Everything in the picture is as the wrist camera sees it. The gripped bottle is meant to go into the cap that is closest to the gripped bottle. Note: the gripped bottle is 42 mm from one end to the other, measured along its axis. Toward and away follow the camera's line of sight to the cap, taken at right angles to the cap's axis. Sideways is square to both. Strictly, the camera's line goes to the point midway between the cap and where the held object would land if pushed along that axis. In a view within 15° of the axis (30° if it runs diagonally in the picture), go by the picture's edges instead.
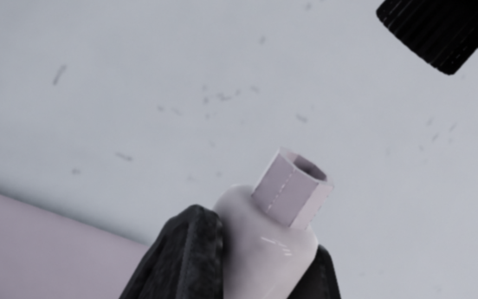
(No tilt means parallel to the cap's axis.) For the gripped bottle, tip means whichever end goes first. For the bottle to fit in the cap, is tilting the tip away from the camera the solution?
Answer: No

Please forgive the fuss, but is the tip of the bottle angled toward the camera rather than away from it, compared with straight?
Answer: No

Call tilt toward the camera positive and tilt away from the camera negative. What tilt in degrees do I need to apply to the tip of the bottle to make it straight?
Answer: +7°

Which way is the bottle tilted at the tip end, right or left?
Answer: Left

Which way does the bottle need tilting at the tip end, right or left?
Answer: Right
